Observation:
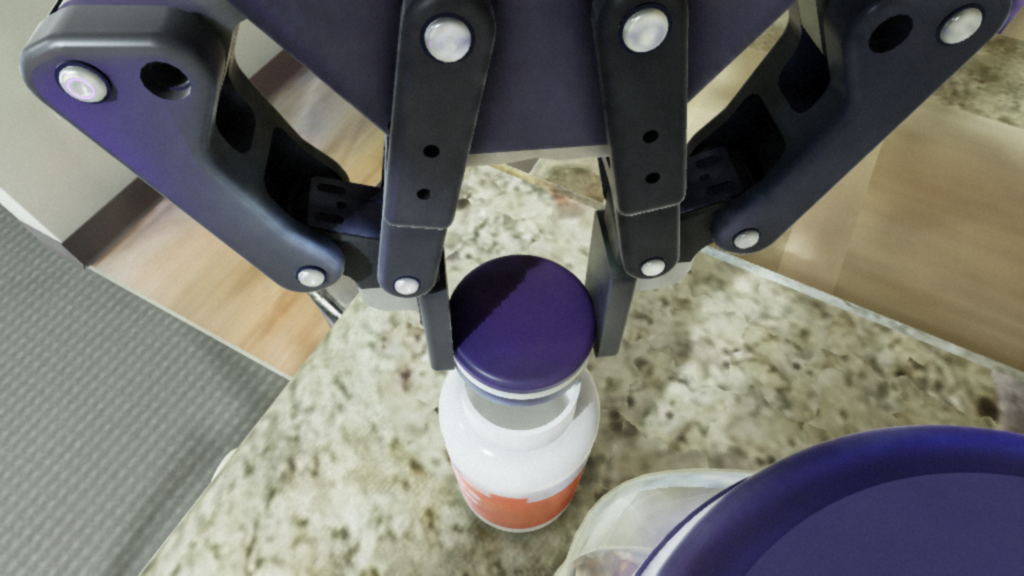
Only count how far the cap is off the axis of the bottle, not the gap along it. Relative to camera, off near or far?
Far

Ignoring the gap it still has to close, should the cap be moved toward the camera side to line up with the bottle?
Yes
